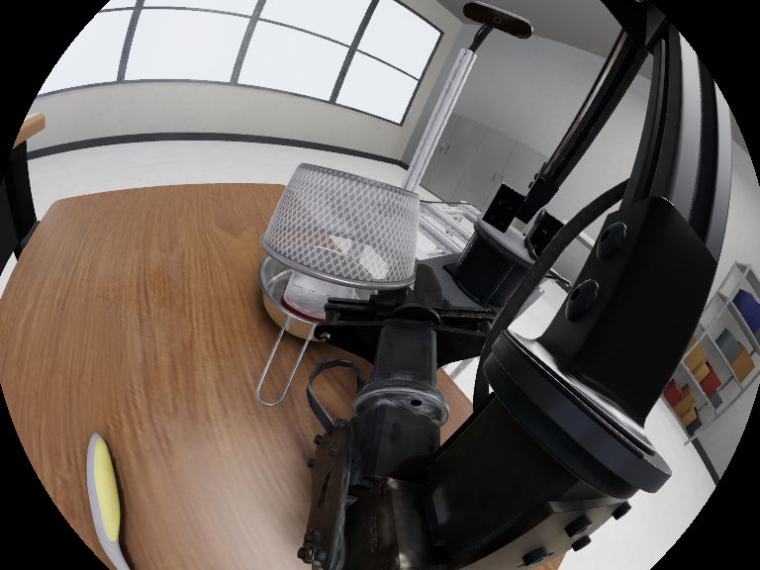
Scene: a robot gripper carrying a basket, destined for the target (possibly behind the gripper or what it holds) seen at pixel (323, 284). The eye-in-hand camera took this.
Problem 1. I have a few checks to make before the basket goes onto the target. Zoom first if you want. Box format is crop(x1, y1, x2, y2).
crop(270, 160, 500, 390)
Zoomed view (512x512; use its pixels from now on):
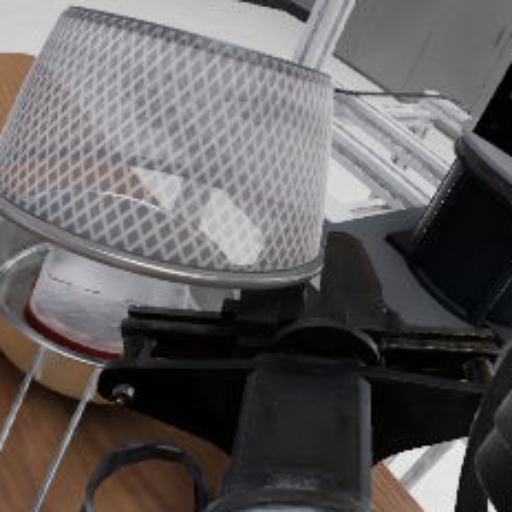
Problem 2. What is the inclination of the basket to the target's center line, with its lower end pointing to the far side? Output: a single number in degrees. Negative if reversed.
-15.2
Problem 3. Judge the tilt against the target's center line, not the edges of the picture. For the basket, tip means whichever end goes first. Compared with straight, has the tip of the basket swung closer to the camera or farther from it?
closer
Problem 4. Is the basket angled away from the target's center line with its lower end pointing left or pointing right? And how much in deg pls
Right, 4.2 degrees
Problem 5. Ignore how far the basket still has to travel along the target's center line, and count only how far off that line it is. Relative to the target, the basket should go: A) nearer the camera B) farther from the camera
B
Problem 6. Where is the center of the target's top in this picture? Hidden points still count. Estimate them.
(119, 276)
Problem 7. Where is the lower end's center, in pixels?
(153, 211)
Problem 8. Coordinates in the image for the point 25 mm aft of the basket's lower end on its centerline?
(174, 135)
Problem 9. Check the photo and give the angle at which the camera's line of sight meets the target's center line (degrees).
51.8 degrees
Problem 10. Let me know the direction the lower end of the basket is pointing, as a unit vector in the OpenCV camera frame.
[-0.28, 0.90, 0.34]
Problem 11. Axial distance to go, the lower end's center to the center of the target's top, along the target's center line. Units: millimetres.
32.2 mm
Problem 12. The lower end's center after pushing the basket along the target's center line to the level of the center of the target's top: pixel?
(128, 287)
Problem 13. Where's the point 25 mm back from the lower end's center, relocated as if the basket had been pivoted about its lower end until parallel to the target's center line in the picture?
(178, 142)
